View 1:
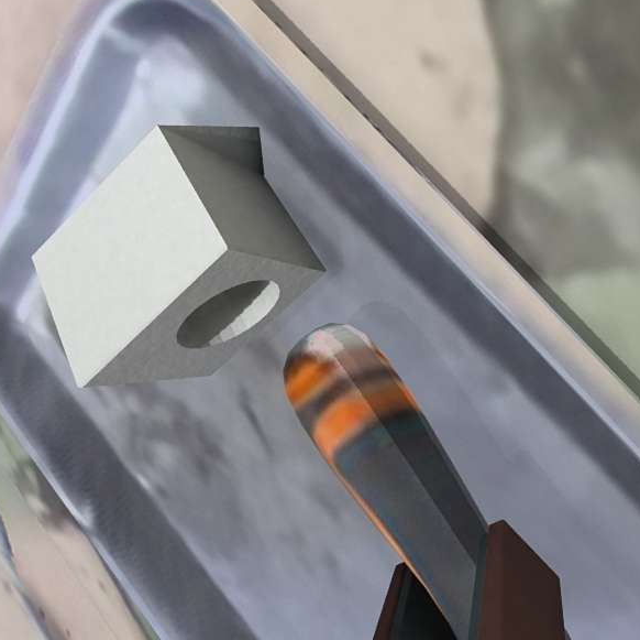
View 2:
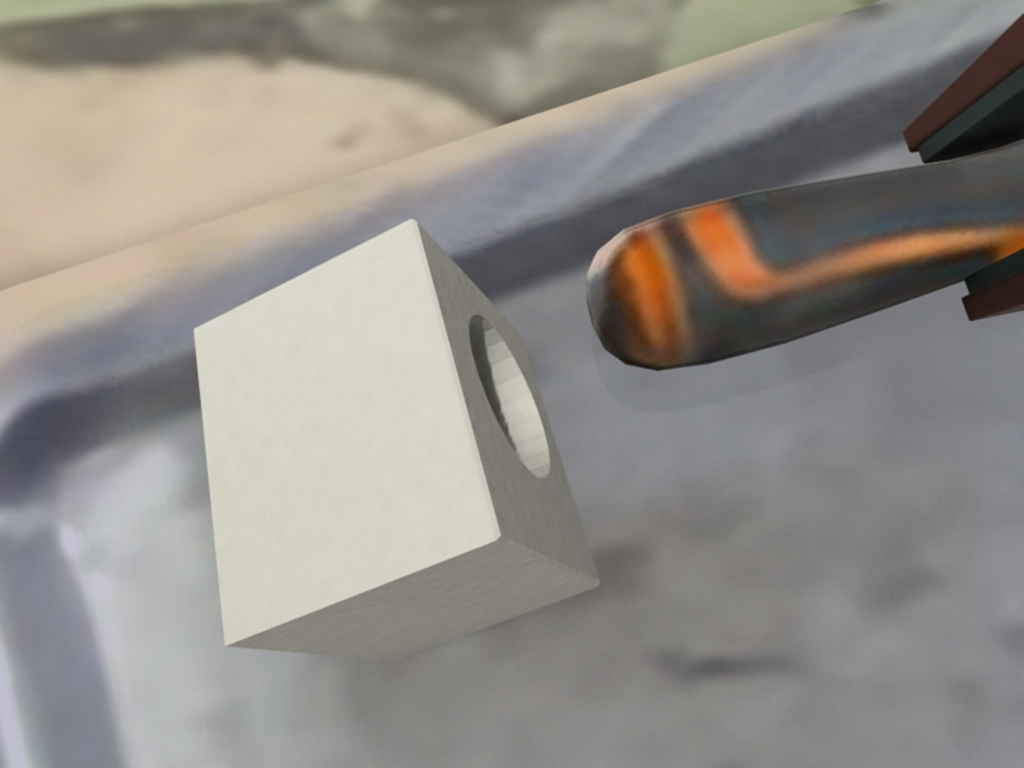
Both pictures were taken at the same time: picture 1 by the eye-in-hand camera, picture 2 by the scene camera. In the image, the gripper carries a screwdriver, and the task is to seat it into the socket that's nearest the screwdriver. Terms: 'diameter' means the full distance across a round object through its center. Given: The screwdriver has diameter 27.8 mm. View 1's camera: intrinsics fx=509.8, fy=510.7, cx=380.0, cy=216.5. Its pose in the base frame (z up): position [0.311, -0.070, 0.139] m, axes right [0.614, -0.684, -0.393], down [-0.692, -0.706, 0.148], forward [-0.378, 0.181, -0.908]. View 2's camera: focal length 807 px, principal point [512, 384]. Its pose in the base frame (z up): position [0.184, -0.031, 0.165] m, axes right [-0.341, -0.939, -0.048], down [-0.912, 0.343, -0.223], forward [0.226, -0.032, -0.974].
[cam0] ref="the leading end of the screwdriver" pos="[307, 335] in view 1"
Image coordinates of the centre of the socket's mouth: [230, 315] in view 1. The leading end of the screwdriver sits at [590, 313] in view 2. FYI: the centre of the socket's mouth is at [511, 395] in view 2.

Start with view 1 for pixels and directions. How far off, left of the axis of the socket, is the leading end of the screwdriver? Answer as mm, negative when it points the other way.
-14.8
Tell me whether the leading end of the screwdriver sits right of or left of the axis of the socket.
Right
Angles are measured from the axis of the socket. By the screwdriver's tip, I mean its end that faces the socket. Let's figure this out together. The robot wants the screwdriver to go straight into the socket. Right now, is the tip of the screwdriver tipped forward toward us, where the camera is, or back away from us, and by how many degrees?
Forward toward us, 14 degrees.
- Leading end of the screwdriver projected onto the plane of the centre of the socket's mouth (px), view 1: [278, 288]
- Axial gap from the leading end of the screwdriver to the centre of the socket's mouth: 16.4 mm
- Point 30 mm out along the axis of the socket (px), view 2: [677, 323]
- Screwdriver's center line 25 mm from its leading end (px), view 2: [726, 278]
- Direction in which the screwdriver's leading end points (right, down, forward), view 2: [-0.97, 0.24, 0.04]
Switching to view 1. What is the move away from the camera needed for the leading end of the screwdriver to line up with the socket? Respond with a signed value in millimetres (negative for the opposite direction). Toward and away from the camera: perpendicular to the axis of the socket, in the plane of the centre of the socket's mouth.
-0.6
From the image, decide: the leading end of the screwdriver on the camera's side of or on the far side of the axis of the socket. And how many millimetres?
0.6 mm to the far side
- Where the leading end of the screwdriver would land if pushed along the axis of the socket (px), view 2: [509, 349]
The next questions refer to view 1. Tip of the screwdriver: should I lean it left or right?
Right.
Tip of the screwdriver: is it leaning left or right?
Left.
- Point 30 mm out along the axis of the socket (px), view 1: [282, 410]
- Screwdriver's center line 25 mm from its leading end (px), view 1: [360, 413]
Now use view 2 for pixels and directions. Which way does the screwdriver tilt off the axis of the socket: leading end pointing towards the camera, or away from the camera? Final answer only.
Towards
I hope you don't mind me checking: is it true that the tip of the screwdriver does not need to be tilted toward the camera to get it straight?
Yes
